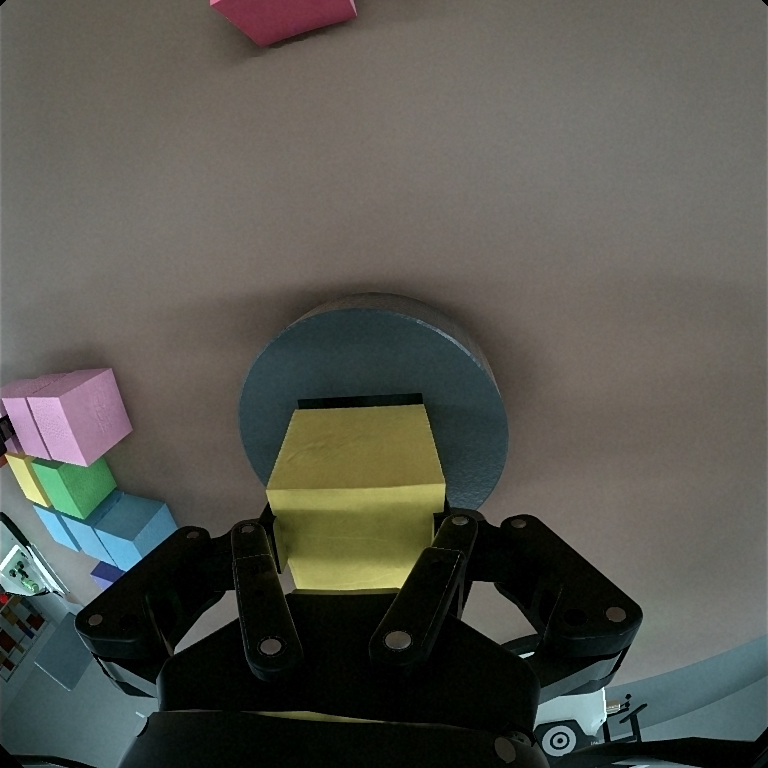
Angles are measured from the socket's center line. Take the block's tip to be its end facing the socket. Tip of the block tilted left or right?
Left

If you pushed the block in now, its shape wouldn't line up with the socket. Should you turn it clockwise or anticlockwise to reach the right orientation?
Turn it anticlockwise.

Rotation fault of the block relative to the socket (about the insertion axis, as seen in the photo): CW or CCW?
CW

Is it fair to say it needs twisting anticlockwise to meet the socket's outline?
Yes
